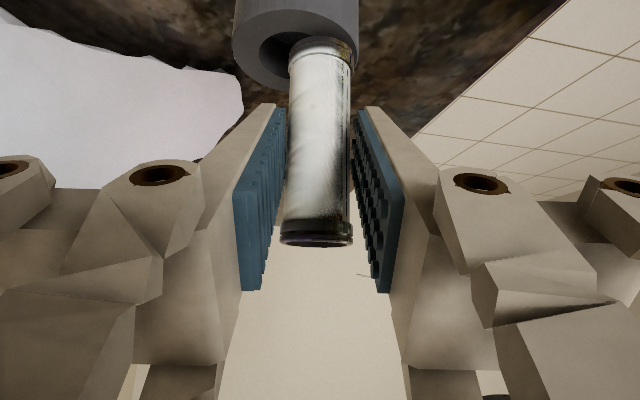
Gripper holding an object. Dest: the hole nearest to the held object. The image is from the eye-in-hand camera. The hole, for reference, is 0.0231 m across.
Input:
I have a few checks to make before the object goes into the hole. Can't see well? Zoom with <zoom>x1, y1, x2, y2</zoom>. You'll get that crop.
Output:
<zoom>150, 0, 490, 340</zoom>
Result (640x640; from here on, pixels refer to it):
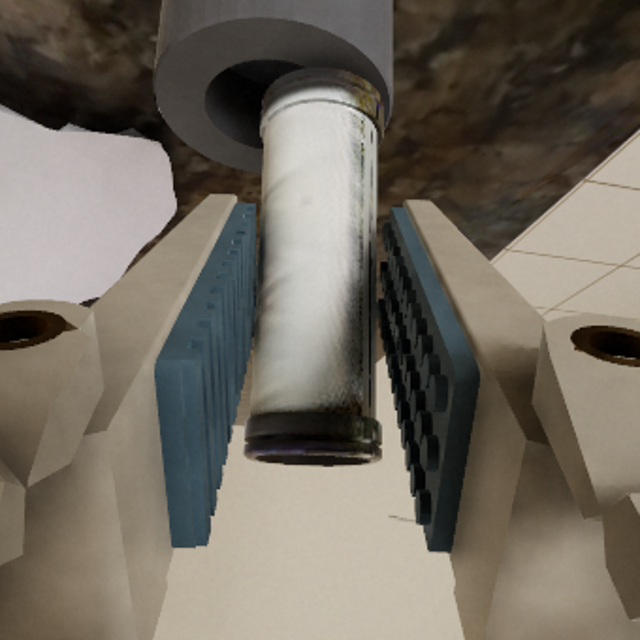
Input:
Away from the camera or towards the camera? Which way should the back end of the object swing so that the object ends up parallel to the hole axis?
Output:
Towards
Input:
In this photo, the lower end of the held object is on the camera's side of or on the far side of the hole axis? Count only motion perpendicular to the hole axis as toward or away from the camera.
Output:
Camera's side
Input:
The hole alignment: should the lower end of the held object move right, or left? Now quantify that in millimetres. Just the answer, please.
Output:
Left, 8.1 mm
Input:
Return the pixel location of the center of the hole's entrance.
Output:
[273, 110]
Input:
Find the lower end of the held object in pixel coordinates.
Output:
[322, 107]
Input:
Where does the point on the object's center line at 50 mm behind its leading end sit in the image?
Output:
[315, 402]
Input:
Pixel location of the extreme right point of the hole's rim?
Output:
[342, 114]
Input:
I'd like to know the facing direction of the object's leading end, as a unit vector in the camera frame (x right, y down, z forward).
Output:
[0.02, -0.97, 0.23]
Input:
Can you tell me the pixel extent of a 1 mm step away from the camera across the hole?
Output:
3.9
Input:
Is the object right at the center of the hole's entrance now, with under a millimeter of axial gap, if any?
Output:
Yes
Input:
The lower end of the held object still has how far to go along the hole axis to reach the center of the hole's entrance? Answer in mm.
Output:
0.3 mm
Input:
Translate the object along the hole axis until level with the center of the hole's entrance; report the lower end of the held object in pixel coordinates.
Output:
[322, 105]
